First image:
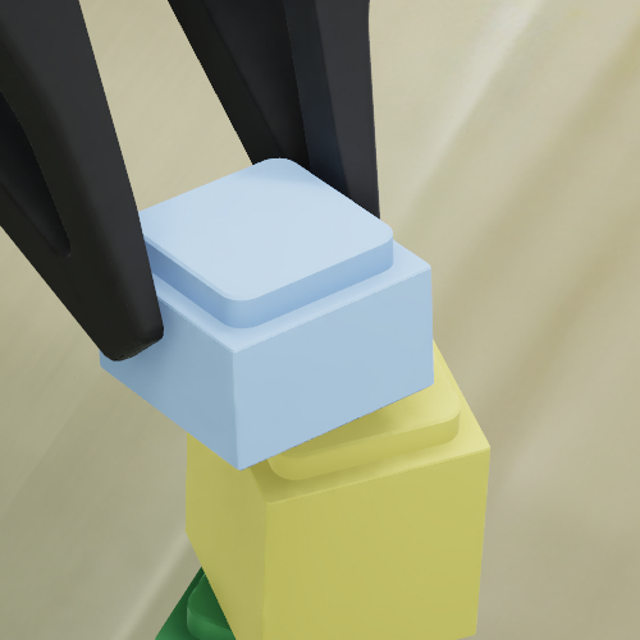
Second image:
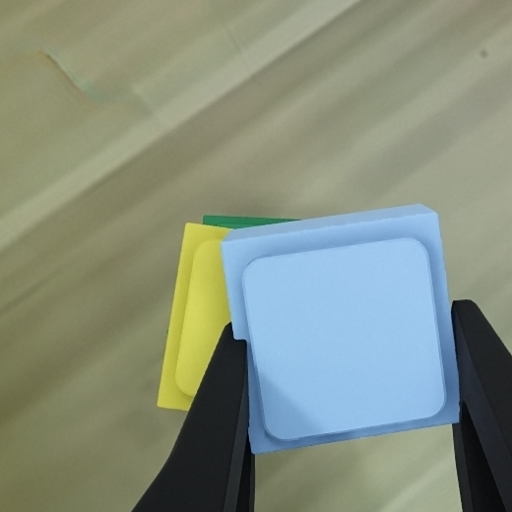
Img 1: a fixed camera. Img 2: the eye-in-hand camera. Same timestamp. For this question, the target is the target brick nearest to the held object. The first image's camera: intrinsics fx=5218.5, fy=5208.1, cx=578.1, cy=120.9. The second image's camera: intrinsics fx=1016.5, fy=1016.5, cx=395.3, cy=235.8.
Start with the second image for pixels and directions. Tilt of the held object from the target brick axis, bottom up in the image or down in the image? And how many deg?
up, 13°

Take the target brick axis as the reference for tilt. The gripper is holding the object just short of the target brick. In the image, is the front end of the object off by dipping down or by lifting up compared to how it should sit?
up

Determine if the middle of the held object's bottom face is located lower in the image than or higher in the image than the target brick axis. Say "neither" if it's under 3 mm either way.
neither

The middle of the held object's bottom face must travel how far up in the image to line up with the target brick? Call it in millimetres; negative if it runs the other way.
-1.9

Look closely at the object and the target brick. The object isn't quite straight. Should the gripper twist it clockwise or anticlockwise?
clockwise

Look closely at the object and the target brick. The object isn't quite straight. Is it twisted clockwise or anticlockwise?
anticlockwise

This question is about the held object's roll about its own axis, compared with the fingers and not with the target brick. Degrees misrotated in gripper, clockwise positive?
-6°

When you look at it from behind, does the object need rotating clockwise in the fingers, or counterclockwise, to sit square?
clockwise

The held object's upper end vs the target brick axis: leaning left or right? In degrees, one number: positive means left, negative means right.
2

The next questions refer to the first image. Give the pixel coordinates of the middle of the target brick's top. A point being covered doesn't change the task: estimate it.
[340, 369]

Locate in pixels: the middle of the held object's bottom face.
[266, 379]

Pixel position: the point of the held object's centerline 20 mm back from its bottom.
[261, 251]

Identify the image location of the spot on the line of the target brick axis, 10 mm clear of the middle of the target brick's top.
[342, 316]

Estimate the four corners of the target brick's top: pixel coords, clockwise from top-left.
[212, 324], [398, 280], [469, 414], [280, 461]

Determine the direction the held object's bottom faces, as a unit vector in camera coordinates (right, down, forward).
[0.01, 0.86, 0.51]

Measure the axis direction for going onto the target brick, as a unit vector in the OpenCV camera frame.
[-0.07, 0.73, 0.68]

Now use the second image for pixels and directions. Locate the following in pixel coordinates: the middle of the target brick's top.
[264, 324]

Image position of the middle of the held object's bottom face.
[339, 311]

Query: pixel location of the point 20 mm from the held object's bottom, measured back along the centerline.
[344, 335]

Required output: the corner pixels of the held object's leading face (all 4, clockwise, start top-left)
[228, 229], [422, 202], [446, 390], [256, 419]

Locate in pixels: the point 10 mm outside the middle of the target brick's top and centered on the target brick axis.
[265, 321]

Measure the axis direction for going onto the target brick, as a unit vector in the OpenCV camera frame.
[-0.14, 0.12, 0.98]

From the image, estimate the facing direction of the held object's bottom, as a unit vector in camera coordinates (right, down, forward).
[-0.10, -0.10, 0.99]

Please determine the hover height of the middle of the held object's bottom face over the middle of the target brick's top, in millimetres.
5.4 mm

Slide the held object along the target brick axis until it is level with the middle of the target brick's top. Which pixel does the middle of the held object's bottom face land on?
[336, 313]

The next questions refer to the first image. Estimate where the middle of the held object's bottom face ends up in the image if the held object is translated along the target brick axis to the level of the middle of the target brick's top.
[265, 407]
